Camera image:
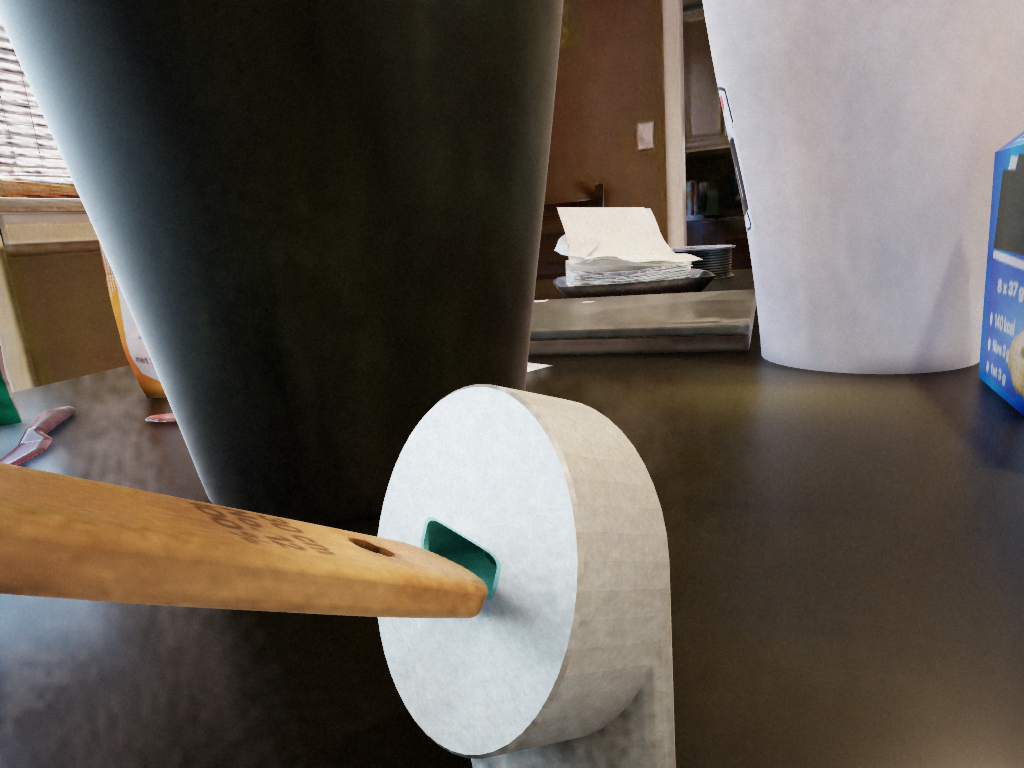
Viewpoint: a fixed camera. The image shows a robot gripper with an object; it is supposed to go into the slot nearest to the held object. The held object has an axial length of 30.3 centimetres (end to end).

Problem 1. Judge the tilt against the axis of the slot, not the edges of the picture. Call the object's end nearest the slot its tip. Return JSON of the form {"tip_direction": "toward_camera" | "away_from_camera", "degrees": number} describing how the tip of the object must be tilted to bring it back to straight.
{"tip_direction": "toward_camera", "degrees": 19}
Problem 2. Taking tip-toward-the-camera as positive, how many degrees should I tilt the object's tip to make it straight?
19 degrees
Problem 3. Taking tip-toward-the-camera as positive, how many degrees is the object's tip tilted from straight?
-19 degrees
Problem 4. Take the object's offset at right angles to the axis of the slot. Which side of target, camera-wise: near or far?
Near.
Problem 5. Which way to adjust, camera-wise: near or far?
Far.
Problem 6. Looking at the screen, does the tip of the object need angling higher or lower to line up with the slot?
Higher
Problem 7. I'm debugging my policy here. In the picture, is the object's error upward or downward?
Downward
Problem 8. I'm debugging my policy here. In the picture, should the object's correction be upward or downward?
Upward
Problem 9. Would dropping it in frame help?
No
